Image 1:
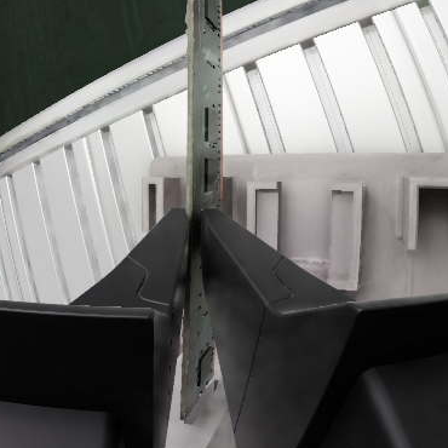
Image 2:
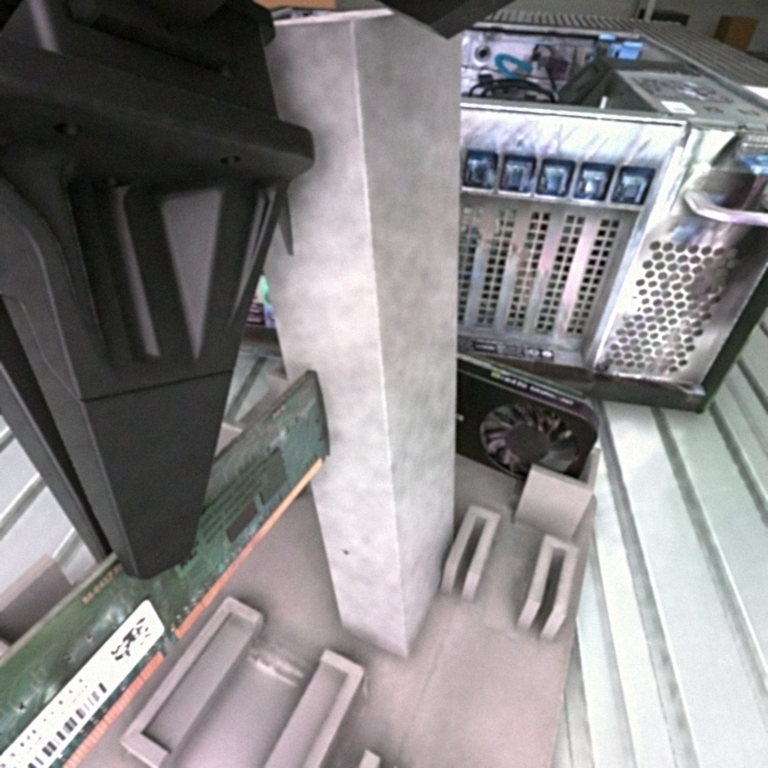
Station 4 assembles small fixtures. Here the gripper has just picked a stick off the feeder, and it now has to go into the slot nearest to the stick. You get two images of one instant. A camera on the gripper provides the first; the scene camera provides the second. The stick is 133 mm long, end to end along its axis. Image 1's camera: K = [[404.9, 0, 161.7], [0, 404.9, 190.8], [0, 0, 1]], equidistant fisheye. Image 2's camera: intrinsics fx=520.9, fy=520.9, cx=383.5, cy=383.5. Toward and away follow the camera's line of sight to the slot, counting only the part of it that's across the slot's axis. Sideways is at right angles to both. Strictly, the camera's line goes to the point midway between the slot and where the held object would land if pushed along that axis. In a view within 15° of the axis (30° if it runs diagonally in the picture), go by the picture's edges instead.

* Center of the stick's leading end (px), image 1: (198,395)
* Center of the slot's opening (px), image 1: (203,399)
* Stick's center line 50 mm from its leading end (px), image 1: (205,246)
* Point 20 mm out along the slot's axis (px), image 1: (205,346)
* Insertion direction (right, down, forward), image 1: [-0.01, 1.00, 0.02]
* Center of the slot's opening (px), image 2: (320,415)
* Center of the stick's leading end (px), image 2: (318,416)
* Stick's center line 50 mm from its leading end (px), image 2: (186,559)
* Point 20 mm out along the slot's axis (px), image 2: (279,463)
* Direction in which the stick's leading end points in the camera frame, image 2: [0.45, -0.54, 0.71]
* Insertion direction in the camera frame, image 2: [0.43, -0.56, 0.71]
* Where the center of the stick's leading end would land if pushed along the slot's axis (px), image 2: (322,411)
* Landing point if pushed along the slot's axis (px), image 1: (198,402)
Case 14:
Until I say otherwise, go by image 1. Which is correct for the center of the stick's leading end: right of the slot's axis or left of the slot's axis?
Left
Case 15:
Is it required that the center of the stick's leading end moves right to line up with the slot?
Yes
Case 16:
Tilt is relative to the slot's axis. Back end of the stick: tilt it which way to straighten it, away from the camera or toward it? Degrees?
Away from the camera, 2°
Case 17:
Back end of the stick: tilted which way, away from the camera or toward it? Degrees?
Toward the camera, 2°
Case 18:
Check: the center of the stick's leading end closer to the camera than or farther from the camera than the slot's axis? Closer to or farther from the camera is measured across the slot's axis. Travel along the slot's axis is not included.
Closer
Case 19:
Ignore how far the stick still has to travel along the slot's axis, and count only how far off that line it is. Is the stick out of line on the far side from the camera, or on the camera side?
On the camera side, 2 mm.
